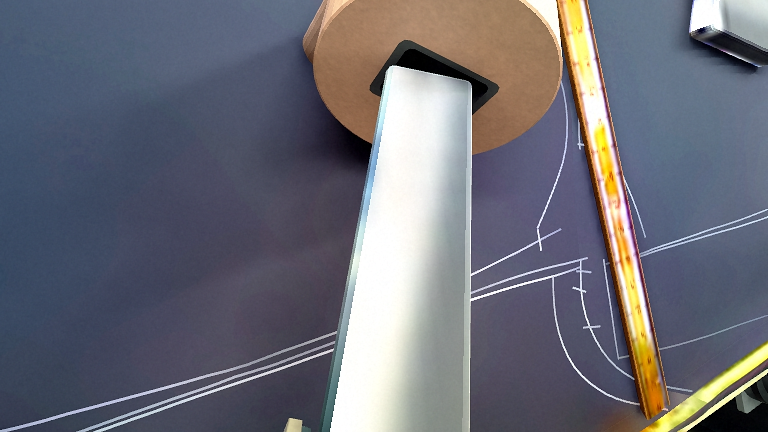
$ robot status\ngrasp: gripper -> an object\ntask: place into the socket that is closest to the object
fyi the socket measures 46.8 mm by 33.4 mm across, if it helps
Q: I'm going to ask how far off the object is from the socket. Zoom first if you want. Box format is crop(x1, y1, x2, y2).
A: crop(190, 2, 620, 432)
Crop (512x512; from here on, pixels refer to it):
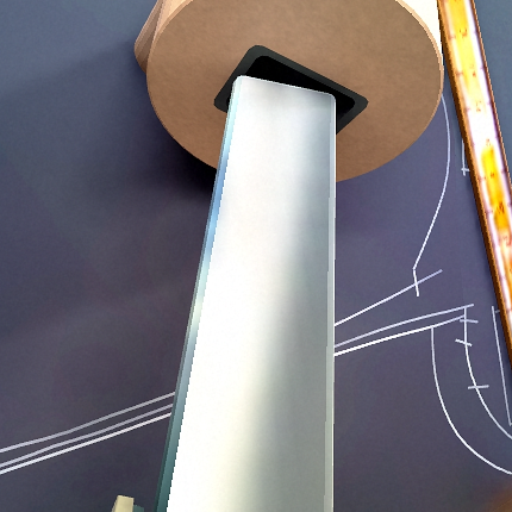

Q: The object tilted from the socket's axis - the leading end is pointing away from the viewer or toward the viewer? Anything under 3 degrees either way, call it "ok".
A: Away

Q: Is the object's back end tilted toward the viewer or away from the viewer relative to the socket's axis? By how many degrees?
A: Toward, 7.7 degrees

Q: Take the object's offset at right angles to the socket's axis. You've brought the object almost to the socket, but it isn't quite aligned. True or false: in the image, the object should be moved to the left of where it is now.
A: False

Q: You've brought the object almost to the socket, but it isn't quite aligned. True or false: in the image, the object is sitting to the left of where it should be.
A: True

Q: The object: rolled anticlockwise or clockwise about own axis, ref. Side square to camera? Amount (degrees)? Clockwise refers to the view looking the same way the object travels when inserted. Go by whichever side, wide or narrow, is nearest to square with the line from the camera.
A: Clockwise, 8.4 degrees

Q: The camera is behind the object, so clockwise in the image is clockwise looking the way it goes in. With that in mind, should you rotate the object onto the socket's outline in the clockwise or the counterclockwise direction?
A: Rotate it in the clockwise direction.

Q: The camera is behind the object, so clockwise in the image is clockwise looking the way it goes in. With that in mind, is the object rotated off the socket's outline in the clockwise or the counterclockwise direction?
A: It's rotated off in the counterclockwise direction.

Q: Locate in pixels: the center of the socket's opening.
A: (289, 103)

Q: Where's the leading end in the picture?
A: (279, 109)

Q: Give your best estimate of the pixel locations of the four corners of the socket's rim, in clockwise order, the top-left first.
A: (260, 52), (358, 101), (312, 145), (222, 105)

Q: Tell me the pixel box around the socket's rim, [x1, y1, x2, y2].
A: [222, 52, 358, 145]

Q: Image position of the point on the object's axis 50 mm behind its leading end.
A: (269, 199)

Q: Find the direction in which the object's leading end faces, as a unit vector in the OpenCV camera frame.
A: [0.12, -0.81, 0.57]

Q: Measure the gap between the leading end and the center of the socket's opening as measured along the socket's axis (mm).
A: 5.4 mm

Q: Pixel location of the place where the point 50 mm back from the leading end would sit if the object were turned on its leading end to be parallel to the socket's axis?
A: (269, 210)

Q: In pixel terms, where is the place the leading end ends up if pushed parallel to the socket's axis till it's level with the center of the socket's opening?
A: (280, 99)
